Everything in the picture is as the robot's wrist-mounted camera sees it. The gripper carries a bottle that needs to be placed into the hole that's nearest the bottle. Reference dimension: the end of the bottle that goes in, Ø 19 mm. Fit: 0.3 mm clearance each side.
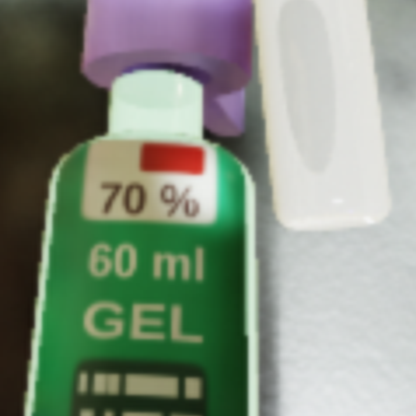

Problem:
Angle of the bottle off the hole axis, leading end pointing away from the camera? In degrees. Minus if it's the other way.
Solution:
9
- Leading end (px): (157, 91)
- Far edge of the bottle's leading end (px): (156, 109)
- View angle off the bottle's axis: 65 degrees
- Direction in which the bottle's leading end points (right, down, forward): [0.05, -0.86, 0.51]
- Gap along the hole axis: 4.3 mm
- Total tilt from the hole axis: 9 degrees
